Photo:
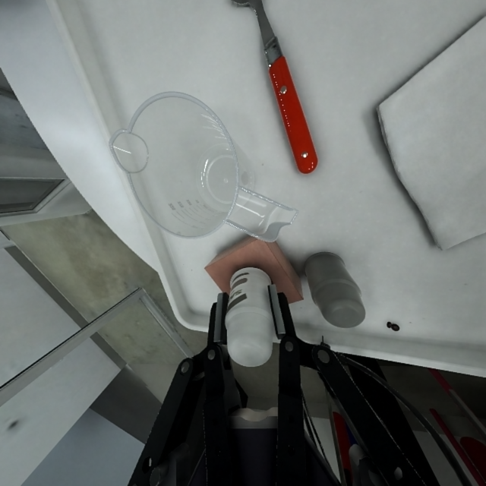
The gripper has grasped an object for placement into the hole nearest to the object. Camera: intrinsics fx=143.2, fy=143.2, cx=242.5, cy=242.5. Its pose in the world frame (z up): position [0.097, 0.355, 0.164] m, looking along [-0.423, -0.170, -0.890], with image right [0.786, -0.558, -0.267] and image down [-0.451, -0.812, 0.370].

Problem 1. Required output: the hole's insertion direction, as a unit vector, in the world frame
[0.00, 0.00, -1.00]

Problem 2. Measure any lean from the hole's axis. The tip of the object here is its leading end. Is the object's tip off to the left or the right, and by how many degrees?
The left, 12°

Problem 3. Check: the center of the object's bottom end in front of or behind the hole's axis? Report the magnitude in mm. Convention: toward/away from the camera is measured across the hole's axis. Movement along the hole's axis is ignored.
7 mm in front

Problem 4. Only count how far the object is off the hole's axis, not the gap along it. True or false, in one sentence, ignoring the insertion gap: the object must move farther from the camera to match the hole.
True, it must move farther from the camera.

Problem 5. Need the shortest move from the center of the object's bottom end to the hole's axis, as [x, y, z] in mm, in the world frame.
[-3.6, -6.1, 0.0]

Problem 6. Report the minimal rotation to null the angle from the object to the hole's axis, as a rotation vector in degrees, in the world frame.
[-7, -10, 0]

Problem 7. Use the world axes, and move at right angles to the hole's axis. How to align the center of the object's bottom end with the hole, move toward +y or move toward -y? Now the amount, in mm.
6 mm -y

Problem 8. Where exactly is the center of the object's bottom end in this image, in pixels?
(250, 283)

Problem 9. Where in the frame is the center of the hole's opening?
(252, 285)

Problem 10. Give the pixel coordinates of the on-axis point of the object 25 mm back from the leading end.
(250, 301)

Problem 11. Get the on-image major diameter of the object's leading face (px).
40

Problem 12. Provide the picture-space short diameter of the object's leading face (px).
32

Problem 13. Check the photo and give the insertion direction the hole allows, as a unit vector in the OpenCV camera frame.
[0.27, -0.37, 0.89]

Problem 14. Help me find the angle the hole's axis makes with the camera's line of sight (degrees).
40

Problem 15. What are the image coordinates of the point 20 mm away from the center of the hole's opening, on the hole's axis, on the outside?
(248, 297)

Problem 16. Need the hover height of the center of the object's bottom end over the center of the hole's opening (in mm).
7

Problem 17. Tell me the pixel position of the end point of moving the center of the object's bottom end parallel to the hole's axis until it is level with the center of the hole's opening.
(251, 280)

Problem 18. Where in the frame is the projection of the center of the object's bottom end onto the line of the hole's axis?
(250, 289)
